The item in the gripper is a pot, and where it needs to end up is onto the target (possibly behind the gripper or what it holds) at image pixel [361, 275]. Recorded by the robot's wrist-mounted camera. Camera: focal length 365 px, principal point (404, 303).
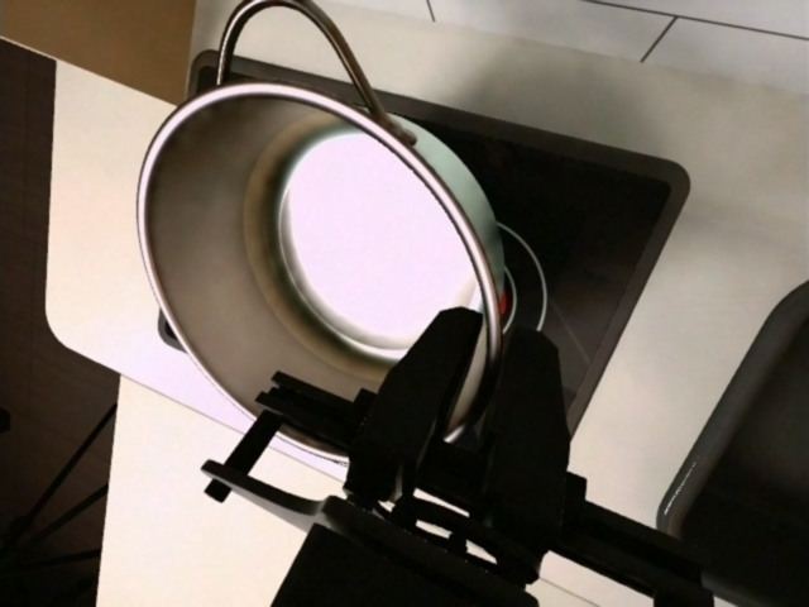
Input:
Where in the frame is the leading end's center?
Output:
(371, 257)

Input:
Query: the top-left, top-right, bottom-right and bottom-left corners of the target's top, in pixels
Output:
(199, 62), (675, 182), (530, 496), (163, 334)

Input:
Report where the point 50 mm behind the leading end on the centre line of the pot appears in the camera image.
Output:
(297, 314)

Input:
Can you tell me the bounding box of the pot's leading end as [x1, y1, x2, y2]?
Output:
[275, 129, 488, 355]

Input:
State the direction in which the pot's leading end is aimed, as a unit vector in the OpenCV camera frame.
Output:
[0.37, -0.44, 0.82]

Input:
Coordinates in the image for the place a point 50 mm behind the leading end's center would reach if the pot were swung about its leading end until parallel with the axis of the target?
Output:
(310, 267)

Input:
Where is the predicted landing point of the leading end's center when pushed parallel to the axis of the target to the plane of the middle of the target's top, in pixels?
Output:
(405, 252)

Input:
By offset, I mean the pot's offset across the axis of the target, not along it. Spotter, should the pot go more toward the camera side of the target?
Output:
No

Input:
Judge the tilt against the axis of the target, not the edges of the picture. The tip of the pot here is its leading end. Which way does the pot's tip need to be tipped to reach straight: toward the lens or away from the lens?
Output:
Away from the lens, by 11°.

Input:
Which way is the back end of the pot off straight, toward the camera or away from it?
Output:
Away from the camera, by 11°.

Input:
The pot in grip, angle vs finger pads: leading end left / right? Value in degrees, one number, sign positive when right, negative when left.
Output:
0

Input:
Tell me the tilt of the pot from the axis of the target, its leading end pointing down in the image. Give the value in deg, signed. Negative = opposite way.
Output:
-15

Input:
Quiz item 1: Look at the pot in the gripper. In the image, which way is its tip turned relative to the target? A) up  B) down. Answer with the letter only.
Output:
A
